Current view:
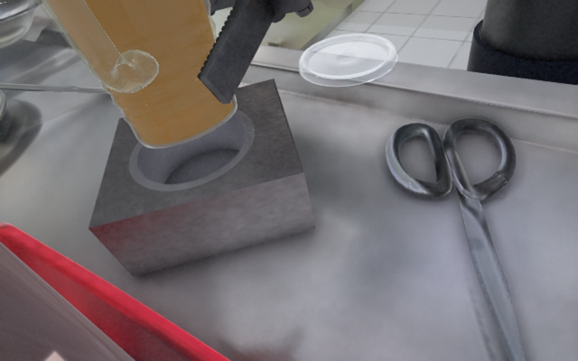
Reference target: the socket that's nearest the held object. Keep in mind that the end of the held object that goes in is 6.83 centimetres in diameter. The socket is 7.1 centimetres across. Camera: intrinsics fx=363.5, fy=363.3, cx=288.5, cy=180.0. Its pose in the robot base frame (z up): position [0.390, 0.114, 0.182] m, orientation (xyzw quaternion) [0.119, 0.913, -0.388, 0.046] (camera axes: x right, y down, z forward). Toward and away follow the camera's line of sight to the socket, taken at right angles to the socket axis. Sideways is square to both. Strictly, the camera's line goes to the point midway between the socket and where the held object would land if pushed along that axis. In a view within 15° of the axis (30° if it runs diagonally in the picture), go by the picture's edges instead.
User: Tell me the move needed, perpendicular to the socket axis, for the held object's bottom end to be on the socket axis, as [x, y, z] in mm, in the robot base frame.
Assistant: [2.2, 8.5, 0.0]

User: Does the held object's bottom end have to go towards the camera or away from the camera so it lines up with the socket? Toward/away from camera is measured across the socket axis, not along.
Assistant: Towards

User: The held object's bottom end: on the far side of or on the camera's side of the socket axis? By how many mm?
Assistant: Far side, 7.7 mm

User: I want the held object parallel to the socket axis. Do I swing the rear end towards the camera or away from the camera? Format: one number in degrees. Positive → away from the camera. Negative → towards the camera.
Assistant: -13

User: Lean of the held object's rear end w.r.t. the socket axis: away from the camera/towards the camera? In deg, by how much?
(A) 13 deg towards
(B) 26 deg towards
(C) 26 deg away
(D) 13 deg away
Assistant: D

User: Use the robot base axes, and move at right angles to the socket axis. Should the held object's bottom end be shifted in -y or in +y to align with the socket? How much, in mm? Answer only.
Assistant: +y, 8.5 mm

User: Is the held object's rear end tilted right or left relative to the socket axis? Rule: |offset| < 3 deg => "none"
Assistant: none
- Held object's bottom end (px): (190, 123)
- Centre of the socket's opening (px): (191, 143)
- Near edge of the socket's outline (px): (206, 176)
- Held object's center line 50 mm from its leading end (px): (153, 44)
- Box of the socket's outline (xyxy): [137, 110, 246, 184]
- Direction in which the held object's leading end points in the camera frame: [0.27, 0.80, 0.53]
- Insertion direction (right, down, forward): [0.18, 0.70, 0.70]
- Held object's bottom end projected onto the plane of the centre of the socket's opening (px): (195, 134)
